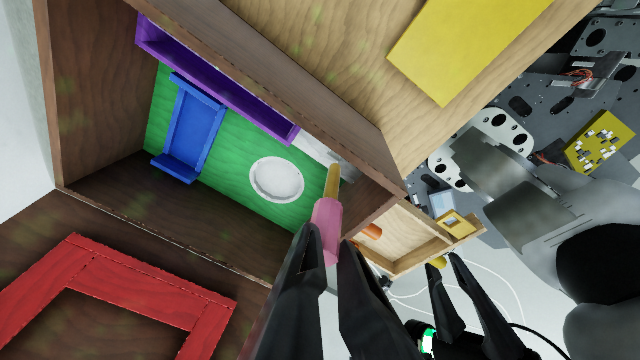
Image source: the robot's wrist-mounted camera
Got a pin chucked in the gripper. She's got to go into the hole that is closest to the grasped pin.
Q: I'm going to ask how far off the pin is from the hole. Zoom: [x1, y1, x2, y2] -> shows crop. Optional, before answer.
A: [290, 100, 390, 200]
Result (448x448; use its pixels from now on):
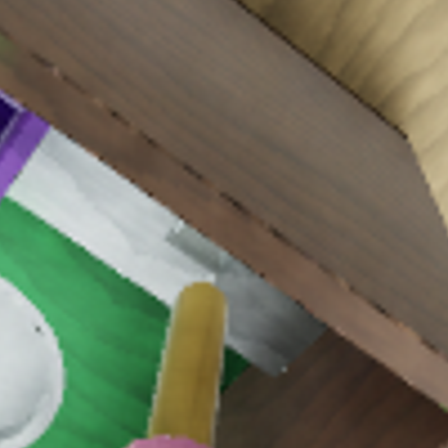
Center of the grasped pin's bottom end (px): [203, 290]
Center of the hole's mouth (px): [214, 233]
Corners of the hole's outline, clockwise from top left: [209, 190], [261, 228], [220, 275], [168, 238]
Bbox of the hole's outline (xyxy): [168, 190, 261, 275]
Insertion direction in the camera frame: [0.11, -0.54, 0.83]
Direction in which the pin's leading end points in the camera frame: [0.15, -0.64, 0.75]
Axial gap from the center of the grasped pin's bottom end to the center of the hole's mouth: 11 mm

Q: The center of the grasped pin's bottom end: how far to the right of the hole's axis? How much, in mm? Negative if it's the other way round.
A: -1

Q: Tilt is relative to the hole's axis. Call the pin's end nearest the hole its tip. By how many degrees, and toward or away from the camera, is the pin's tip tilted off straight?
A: 8 degrees, toward the camera.

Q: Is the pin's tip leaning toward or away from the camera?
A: It's leaning toward the camera.

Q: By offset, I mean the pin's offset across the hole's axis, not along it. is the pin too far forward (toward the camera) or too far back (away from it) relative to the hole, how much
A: too far back, 2 mm
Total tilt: 8 deg
